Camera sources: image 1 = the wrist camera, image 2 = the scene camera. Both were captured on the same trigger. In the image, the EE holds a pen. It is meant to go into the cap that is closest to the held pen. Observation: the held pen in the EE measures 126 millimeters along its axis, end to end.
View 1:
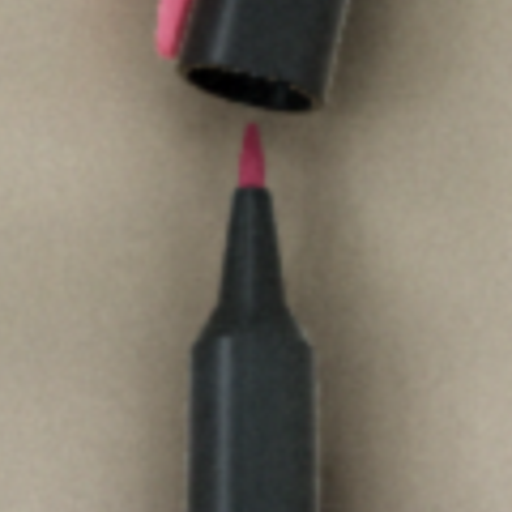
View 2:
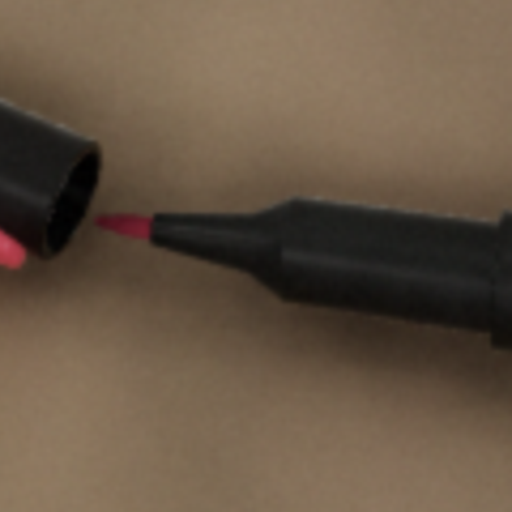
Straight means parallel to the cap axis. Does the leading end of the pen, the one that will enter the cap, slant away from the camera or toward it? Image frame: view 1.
away

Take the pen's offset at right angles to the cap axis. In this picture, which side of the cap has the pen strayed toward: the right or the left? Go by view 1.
It has strayed toward the right.

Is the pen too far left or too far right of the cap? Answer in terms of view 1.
right

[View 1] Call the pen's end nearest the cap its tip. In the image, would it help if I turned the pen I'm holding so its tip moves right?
Yes

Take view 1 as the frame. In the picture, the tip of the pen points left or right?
left

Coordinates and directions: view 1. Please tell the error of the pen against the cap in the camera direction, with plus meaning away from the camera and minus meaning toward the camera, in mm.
+2.0 mm

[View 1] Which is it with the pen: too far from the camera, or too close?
Too far from the camera, 2.0 mm.

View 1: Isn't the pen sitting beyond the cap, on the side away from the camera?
Yes
